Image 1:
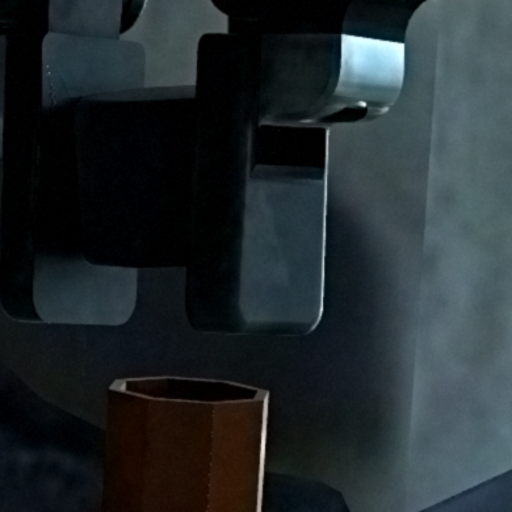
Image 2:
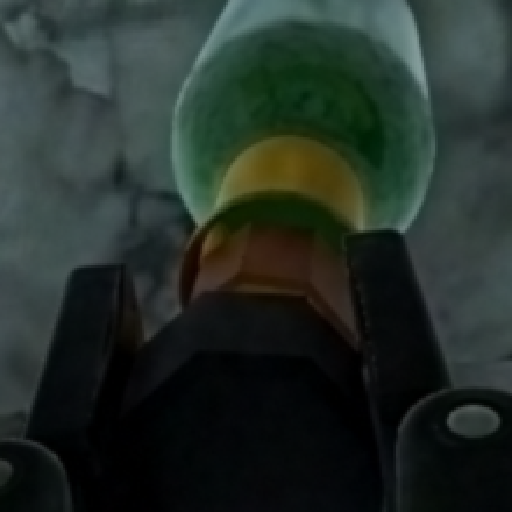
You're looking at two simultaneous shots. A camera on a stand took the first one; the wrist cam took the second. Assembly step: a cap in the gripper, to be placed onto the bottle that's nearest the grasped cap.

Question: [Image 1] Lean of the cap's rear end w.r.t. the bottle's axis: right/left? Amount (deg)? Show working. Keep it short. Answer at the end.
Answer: Leading end at x=182, y=257
20 mm back along its center line: x=173, y=103
If it were straight, that would be at x=191, y=103
The difference has a component of 18.2 px left
At about 7.73 px/mm, that's 18.2 / 7.73 = 2.4 mm
Its rear end leans asin(2.4 / 20) = 7° that way, so its leading end points right
Answer: Left, 7 deg

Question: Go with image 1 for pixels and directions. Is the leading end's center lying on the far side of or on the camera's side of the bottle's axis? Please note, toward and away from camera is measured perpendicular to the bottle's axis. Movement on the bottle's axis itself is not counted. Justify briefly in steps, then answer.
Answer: Image 1: leading end at x=182, y=257, bottle at x=188, y=389
Image 2: leading end at x=250, y=399, bottle at x=266, y=355
Let g be the gap along the axis, d the offset away from image 1's camera, and s the offset to the right in image 1
s ≈ -1.9 mm
In image 1 it looks 17.2 mm out along the axis: 0.99 g + 0.15 d = 17.2
In image 2 it looks -1.0 mm across the axis (right is positive): 0.8 d - 0.6 s = -1.0
Solving: g = 17.8 mm, d = -2.7 mm
Answer: Camera's side

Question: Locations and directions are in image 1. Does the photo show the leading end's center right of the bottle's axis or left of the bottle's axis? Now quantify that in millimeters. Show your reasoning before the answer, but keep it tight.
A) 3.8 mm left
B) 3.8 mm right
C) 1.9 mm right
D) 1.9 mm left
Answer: Leading end at x=182, y=257, bottle at x=188, y=389
Gap along the axis ≈ 17.8 mm
Pushed straight on, it lands at x=174, y=391
Its miss has a component of 14.6 px left
Scale that way ≈ 7.61 px/mm
Offset = 14.6 / 7.61 = 1.9 mm
Answer: D
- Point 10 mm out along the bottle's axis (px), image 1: x=193, y=314
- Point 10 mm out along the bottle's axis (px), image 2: x=260, y=393
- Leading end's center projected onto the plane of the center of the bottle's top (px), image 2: x=262, y=329
